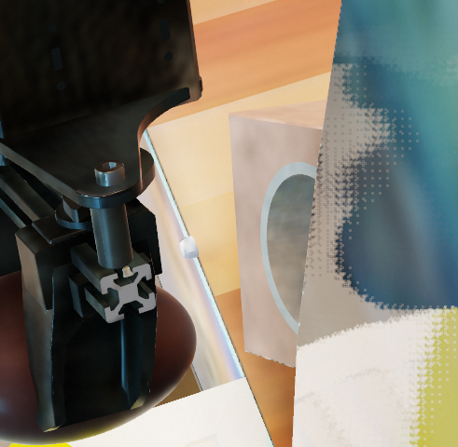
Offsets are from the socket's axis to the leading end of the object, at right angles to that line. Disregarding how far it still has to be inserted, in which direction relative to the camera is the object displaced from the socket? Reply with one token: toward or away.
toward
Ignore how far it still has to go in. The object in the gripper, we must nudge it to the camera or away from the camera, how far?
Away from the camera, 13.2 mm.
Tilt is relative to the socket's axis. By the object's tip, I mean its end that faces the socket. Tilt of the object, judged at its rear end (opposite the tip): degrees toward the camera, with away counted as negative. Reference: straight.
2.0°
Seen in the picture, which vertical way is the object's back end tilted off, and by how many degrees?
Up, 2.5°
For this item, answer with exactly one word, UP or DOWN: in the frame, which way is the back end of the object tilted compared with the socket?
UP
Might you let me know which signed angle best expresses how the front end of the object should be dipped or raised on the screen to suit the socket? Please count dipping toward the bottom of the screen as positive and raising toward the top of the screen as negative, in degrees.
-2.5°
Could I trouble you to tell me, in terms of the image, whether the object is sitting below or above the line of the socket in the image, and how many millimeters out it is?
Below, 13.2 mm
